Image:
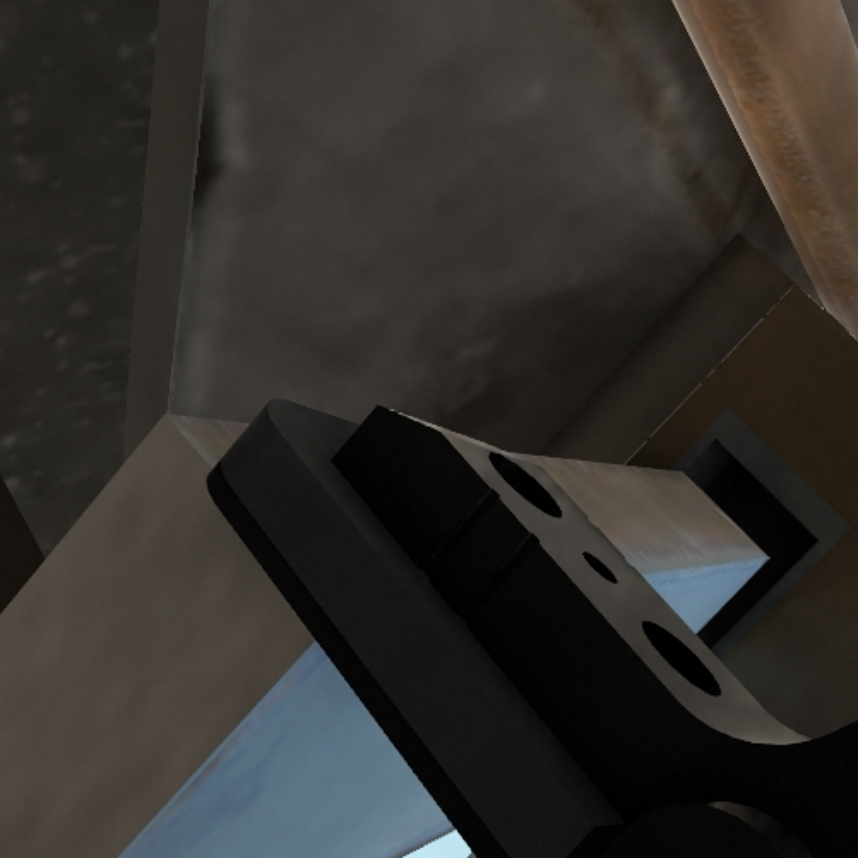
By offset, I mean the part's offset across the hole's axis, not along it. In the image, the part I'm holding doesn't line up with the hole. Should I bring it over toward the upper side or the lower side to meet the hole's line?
upper
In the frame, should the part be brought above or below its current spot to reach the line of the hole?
Above
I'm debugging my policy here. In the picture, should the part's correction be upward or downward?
Upward
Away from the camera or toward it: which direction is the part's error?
Away from the camera.
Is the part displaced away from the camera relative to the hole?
Yes
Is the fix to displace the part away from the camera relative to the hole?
No
